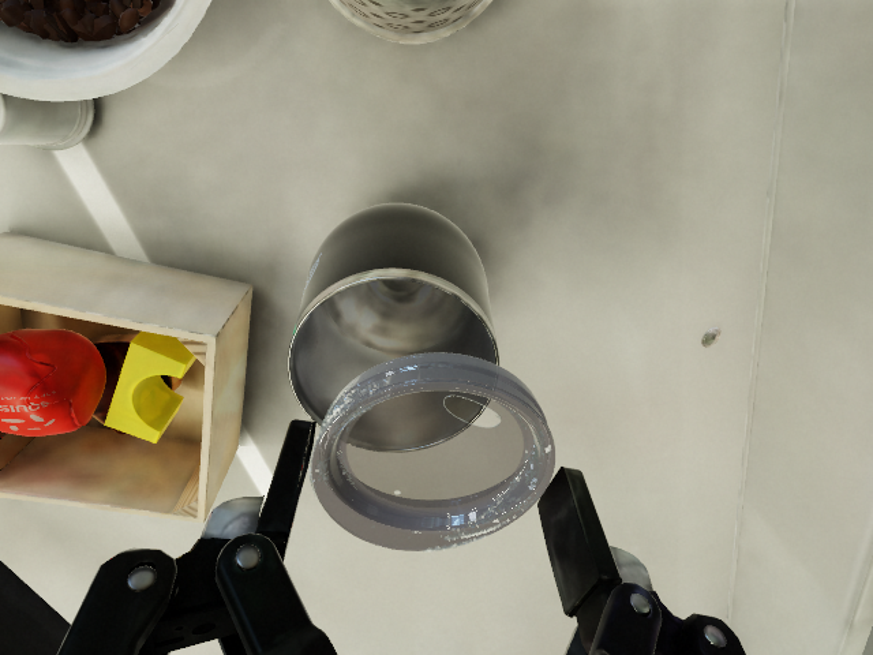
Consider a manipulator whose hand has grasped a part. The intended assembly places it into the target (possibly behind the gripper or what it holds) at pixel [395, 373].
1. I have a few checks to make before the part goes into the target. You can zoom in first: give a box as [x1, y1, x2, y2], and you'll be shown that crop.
[180, 130, 600, 550]
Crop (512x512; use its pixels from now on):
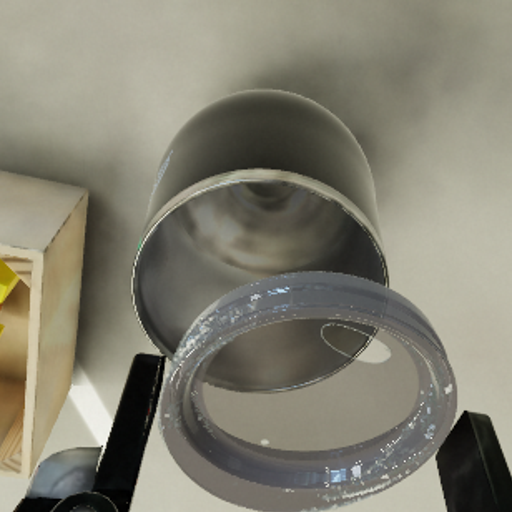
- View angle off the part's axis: 48°
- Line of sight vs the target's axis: 34°
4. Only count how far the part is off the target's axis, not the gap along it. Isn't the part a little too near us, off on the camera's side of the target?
No
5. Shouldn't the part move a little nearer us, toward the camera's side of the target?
Yes
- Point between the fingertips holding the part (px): x=310, y=376
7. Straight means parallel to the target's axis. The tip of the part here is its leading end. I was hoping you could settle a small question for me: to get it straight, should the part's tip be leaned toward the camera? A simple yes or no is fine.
No
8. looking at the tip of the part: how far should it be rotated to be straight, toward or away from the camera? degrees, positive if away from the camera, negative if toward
+6°
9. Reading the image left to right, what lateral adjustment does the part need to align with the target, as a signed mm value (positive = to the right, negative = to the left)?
-13 mm
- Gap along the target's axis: 24 mm
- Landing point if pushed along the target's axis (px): x=305, y=320
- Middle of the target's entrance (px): x=262, y=297
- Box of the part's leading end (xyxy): [176, 268, 441, 453]
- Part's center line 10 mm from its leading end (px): x=310, y=401
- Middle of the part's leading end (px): x=308, y=373
